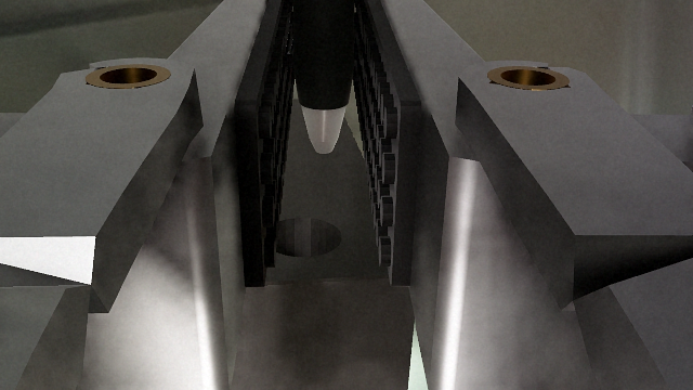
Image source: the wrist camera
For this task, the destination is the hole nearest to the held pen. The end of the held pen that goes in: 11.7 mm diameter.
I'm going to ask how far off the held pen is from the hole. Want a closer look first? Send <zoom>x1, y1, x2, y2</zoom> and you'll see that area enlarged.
<zoom>200, 0, 550, 350</zoom>
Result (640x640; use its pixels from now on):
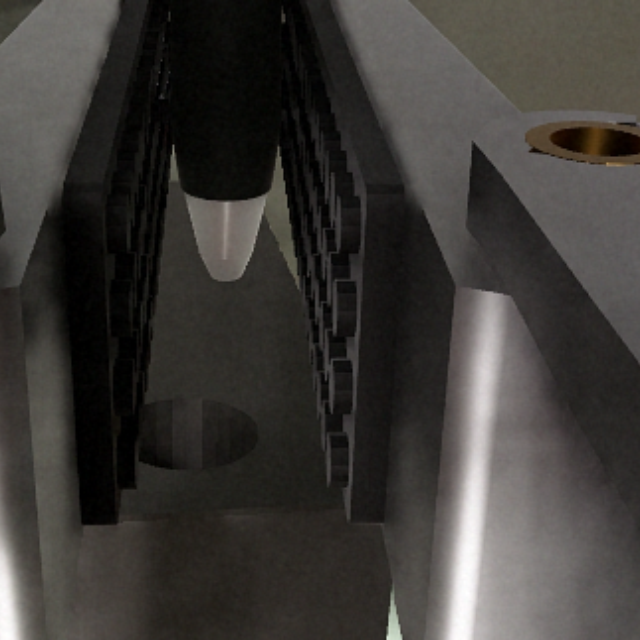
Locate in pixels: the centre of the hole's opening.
[186, 432]
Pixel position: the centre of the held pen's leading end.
[226, 276]
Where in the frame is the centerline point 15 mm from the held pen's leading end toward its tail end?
[225, 141]
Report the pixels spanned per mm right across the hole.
8.9
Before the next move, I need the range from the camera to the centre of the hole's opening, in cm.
14.3 cm
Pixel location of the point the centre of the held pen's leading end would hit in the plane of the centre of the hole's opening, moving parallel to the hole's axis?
[222, 421]
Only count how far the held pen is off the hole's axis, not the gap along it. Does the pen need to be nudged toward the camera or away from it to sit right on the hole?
Toward it
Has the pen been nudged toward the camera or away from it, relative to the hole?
Away from it
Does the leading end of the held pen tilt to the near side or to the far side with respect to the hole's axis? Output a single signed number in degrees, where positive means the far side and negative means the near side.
0
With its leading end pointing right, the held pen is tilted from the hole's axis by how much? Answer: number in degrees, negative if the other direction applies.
+1
